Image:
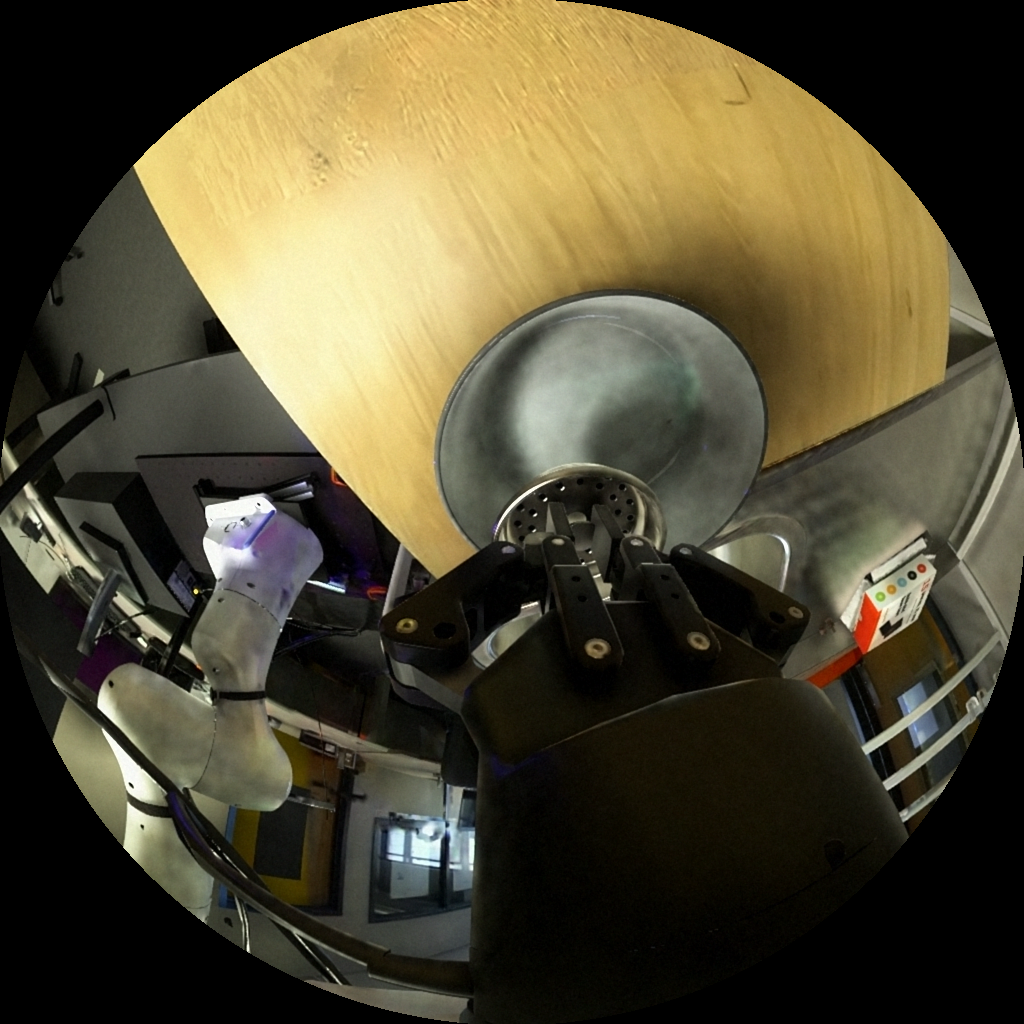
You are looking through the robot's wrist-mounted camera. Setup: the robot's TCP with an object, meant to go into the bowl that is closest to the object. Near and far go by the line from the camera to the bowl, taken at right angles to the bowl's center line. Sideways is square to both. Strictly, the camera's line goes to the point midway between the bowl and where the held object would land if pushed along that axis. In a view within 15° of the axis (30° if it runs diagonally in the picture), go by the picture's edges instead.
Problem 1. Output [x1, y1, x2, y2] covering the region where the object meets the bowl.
[260, 90, 890, 720]
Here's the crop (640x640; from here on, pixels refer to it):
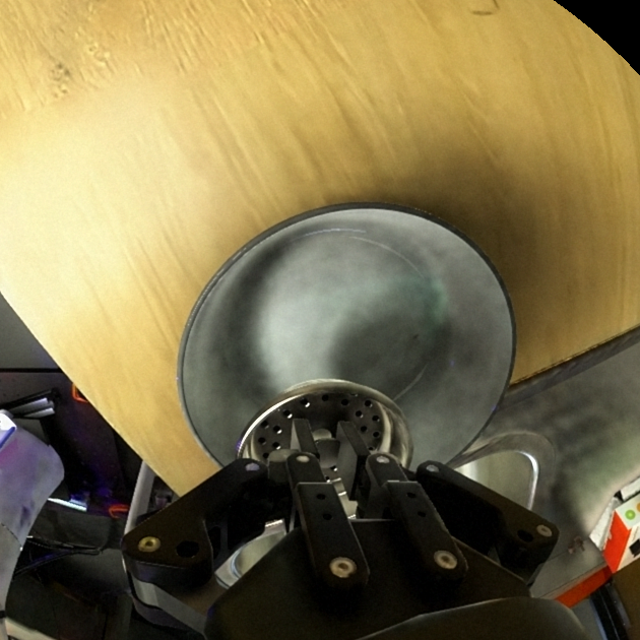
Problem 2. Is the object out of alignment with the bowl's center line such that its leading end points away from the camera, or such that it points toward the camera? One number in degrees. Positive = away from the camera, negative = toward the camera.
5.3
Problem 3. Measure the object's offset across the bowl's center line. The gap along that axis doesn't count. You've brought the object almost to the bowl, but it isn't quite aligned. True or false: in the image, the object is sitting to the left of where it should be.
True
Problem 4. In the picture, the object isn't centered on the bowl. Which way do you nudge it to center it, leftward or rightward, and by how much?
Rightward, 27.7 mm
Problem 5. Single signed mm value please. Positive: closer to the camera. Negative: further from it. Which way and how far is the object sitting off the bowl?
-12.1
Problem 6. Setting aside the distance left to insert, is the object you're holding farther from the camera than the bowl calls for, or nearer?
Farther
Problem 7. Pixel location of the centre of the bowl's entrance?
(364, 392)
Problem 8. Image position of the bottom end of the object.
(319, 436)
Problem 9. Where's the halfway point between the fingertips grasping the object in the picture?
(320, 440)
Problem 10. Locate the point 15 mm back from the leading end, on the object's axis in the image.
(324, 455)
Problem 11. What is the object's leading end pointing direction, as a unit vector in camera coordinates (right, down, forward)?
[0.00, -0.57, 0.82]
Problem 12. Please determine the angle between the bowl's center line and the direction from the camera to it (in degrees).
38.4°
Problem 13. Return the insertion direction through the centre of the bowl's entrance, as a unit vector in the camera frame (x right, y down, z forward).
[-0.02, -0.64, 0.76]
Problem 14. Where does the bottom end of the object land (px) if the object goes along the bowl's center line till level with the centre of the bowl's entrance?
(317, 427)
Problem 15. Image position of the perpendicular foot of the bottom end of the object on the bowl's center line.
(368, 400)
